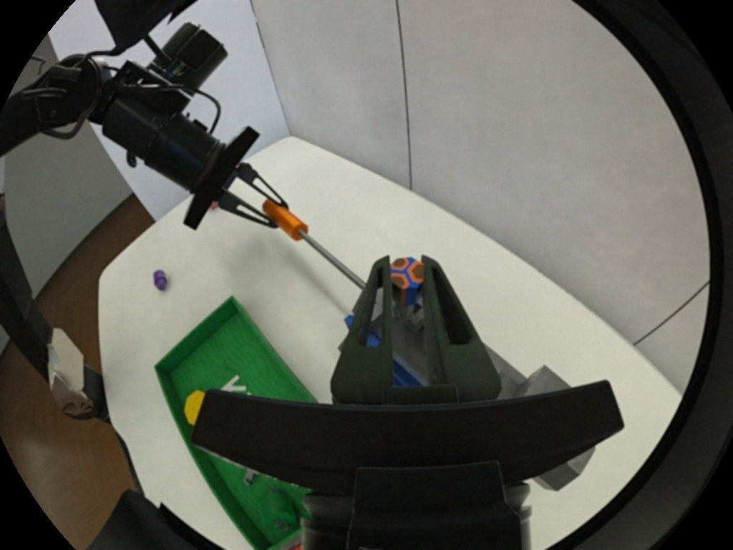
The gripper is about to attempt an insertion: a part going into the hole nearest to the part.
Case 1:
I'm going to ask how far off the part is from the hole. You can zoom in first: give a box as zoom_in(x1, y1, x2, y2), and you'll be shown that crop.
zoom_in(360, 270, 460, 370)
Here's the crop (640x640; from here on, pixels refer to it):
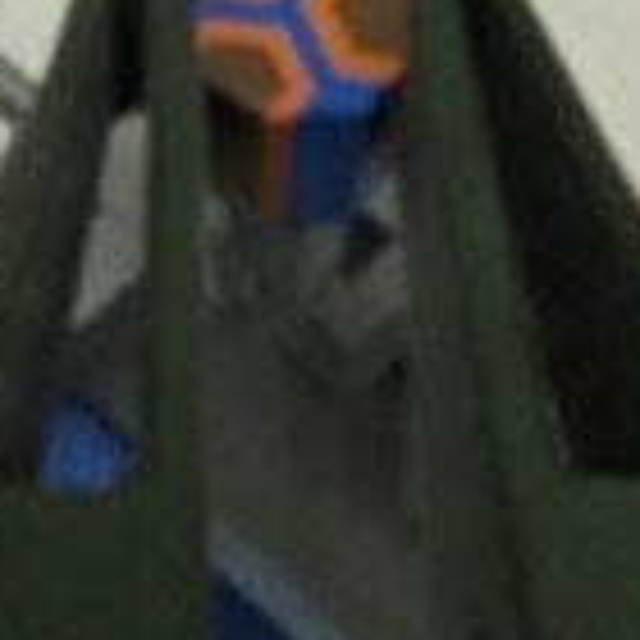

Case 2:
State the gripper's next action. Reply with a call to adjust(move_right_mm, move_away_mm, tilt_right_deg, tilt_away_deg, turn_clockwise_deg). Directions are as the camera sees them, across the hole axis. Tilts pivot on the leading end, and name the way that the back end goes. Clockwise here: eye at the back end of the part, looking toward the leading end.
adjust(5.3, 7.2, -3, 1, 6)

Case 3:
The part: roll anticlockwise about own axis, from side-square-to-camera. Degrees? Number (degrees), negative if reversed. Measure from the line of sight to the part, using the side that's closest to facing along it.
-34.0
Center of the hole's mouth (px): [340, 231]
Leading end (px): [280, 289]
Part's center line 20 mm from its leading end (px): [288, 175]
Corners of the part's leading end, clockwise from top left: [265, 239], [338, 290], [296, 339], [223, 287]
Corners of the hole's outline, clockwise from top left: [279, 226], [330, 179], [401, 236], [350, 285]
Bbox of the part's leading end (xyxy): [223, 239, 338, 339]
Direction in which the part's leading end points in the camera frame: [0.09, 0.56, 0.82]
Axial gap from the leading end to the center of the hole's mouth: 2.7 mm
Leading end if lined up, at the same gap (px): [340, 216]
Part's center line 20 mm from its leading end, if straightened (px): [277, 171]
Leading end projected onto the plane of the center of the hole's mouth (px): [281, 303]
